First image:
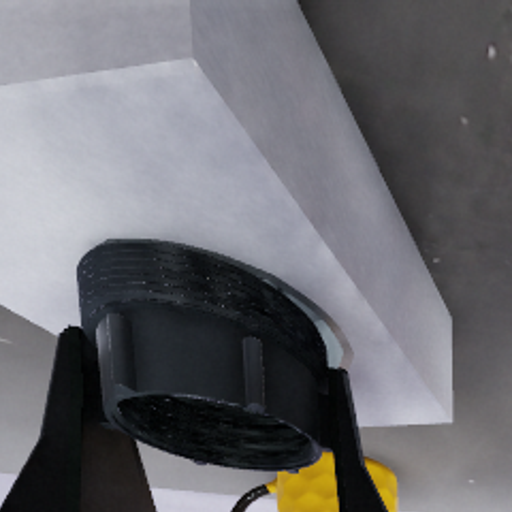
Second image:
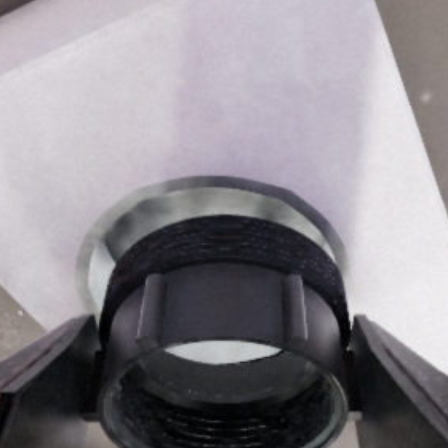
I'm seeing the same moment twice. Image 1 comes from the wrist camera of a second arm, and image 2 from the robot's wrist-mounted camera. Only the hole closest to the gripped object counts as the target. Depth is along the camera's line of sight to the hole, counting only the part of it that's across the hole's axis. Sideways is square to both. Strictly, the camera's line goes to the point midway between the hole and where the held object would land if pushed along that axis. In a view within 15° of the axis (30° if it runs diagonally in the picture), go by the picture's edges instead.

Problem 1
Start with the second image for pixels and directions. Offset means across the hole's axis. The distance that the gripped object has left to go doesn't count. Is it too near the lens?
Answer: No
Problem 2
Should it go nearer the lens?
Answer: Yes
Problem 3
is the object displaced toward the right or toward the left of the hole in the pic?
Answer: toward the right
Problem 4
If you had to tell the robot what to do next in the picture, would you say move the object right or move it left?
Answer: I'd say move it left.
